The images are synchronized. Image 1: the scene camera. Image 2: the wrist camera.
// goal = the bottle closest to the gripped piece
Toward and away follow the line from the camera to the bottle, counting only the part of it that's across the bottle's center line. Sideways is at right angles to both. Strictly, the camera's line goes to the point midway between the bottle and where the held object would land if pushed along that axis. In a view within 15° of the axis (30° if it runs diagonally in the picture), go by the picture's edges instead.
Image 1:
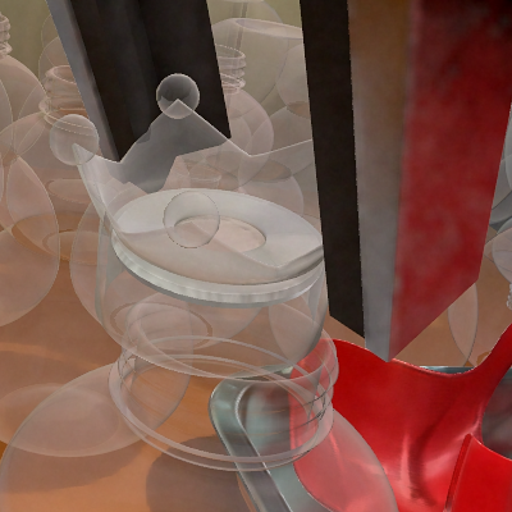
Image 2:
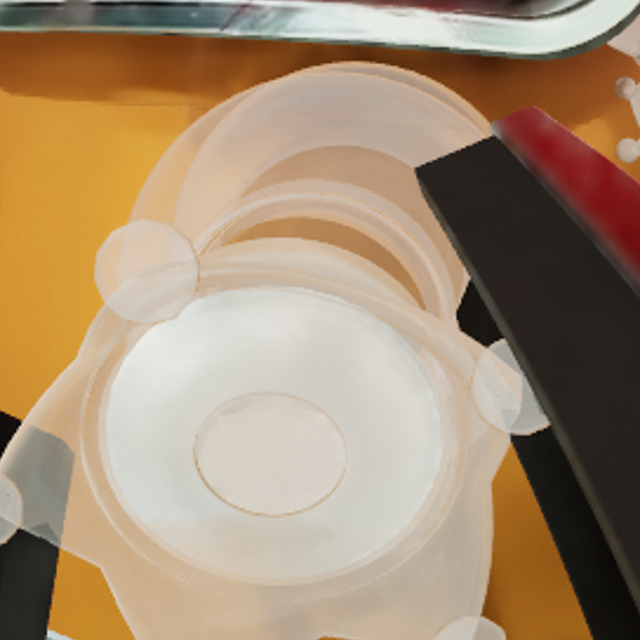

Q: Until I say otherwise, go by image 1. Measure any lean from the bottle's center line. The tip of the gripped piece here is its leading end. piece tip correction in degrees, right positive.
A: -1.9
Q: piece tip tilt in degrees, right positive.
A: 1.9
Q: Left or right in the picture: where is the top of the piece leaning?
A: Left
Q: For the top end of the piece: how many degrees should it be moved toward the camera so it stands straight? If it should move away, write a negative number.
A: -7.8°
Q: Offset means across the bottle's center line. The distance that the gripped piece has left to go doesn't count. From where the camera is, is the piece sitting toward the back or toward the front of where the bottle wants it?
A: front
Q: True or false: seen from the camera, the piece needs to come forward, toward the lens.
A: False
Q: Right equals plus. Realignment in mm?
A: 4.6 mm
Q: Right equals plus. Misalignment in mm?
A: -4.6 mm
